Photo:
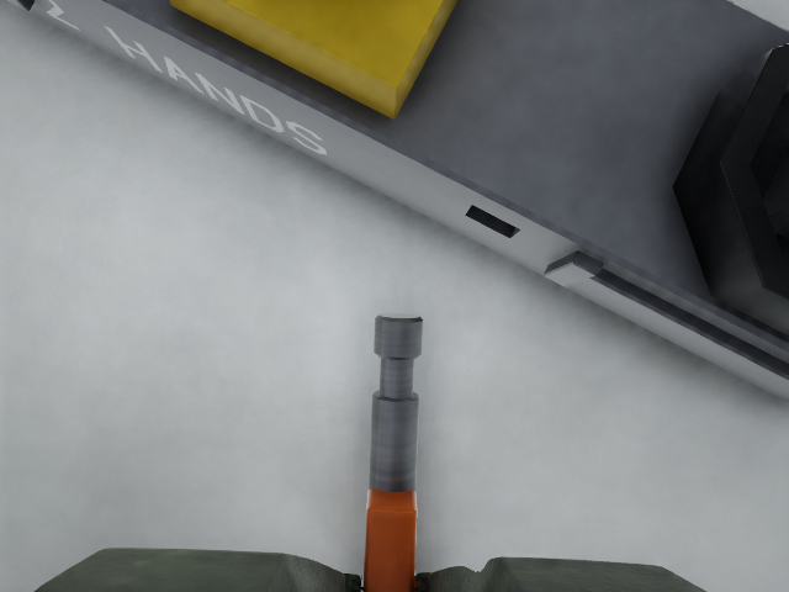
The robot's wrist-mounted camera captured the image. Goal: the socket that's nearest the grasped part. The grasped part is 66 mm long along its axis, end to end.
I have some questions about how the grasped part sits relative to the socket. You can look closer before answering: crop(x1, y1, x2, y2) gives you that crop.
crop(170, 90, 640, 560)
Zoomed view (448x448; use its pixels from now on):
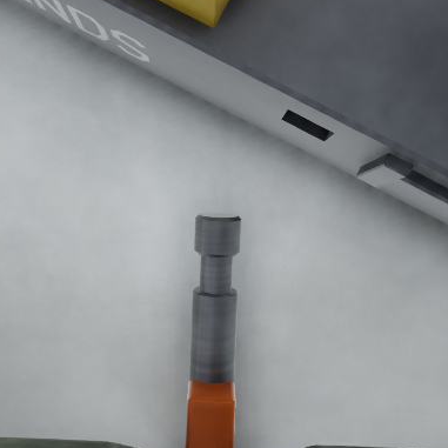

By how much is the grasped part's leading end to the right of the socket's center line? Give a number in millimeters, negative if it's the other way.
-6.8

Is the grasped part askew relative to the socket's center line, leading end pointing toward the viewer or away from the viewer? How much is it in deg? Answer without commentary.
toward, 11°

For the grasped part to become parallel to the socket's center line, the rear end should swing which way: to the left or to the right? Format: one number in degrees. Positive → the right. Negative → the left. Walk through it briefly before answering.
Leading end at x=218, y=214
30 mm back along its center line: x=211, y=382
If it were straight, that would be at x=137, y=372
The difference has a component of 71.7 px to the right
At about 5.79 px/mm, that's 71.7 / 5.79 = 12.4 mm
Its rear end leans asin(12.4 / 30) = 24° that way, so its leading end points to the left
So: -24

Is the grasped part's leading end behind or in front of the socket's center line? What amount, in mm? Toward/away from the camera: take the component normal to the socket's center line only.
in front, 8.1 mm

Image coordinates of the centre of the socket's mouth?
x=306, y=125

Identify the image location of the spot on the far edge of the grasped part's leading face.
x=218, y=212

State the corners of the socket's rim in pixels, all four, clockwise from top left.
x=287, y=109, x=334, y=133, x=324, y=141, x=281, y=119

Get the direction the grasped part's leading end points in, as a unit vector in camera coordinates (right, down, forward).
[0.04, -0.99, -0.09]

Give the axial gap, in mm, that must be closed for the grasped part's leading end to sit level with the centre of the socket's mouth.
22.8 mm

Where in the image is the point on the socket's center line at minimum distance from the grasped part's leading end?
x=251, y=234

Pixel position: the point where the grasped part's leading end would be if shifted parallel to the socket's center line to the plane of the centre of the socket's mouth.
x=278, y=99
